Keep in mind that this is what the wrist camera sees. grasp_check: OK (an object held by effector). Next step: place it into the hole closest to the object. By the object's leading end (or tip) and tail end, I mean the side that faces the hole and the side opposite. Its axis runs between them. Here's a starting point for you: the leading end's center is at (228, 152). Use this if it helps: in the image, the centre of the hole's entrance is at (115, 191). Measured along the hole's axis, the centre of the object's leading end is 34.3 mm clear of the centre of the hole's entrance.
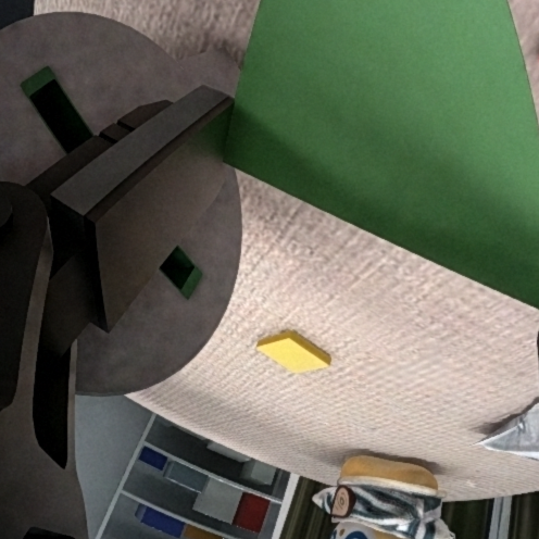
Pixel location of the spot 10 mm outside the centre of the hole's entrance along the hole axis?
(139, 182)

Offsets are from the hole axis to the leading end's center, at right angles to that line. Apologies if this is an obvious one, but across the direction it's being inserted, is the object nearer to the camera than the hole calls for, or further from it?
further

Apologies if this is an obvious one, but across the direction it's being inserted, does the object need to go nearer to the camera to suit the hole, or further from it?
nearer

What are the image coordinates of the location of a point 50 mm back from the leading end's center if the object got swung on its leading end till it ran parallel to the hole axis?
(515, 65)

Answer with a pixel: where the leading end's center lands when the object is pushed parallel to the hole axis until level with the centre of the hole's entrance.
(124, 189)

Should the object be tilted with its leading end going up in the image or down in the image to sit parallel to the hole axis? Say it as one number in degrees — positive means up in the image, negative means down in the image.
-1

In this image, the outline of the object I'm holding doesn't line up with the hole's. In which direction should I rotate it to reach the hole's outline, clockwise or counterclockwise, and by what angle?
Counterclockwise, 2°.

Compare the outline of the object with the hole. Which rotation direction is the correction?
Counterclockwise

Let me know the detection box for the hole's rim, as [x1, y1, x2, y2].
[28, 78, 194, 290]
